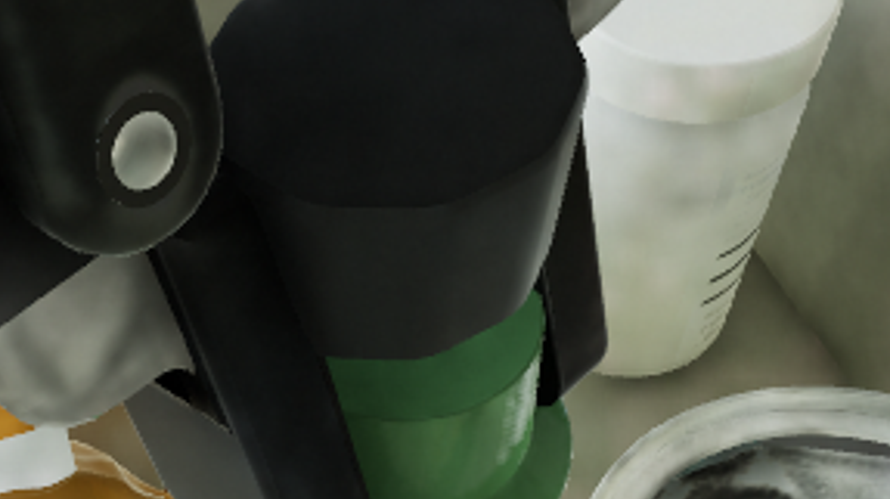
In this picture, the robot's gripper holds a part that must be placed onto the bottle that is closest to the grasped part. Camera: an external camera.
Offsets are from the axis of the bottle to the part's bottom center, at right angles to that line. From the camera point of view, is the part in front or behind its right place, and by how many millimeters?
In front, 1 mm

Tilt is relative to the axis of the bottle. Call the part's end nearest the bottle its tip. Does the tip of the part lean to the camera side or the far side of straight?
It leans to the far side, by 4°.

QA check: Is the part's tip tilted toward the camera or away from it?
The tip is tilted 4° away from the camera.

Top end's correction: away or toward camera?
away

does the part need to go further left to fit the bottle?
no

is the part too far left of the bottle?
yes
